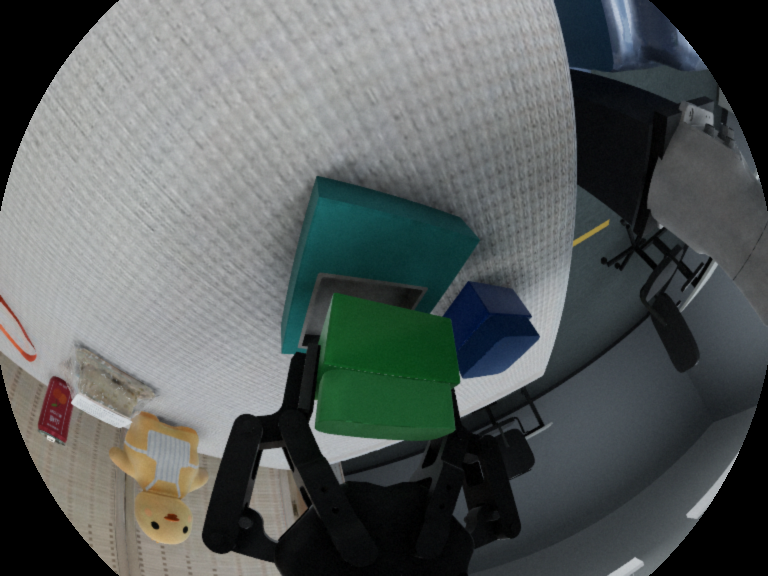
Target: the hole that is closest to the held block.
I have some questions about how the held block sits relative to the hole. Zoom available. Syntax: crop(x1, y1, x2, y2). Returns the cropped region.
crop(250, 190, 580, 520)
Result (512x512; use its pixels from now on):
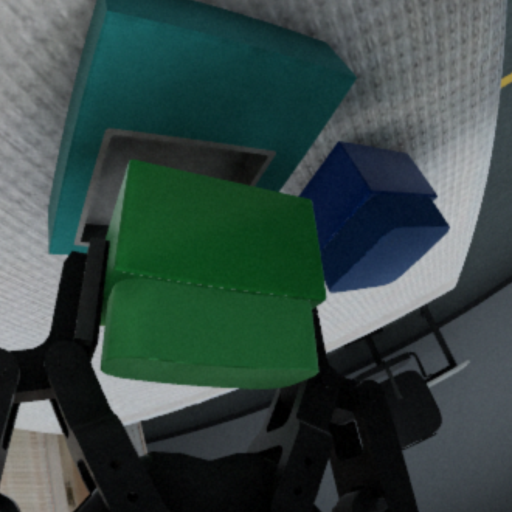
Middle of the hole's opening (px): (169, 201)
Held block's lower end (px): (196, 230)
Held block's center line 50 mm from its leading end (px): (194, 362)
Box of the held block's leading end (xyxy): [101, 158, 313, 277]
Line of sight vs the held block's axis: 58.1°
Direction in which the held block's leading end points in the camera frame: [0.00, -0.73, 0.68]
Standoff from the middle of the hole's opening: 22 mm
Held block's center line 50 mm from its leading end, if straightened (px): (233, 356)
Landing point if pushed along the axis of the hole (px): (184, 187)
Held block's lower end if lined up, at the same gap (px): (180, 245)
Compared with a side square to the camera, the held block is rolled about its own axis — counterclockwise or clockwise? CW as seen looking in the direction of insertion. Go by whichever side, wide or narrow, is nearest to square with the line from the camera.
Clockwise
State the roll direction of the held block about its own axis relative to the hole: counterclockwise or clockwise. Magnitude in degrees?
Counterclockwise, 3.5°
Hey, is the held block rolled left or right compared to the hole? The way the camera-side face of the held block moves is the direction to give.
Left
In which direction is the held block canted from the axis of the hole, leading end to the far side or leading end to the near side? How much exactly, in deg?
Near side, 0.8°
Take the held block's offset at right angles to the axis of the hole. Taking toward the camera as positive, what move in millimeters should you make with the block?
-7 mm
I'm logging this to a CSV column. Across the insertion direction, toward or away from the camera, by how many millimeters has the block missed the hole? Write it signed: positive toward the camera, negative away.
7
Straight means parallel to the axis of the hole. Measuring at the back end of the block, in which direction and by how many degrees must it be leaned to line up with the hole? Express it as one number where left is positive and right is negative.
-14.5°
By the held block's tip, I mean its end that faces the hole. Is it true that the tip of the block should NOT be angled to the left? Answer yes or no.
no
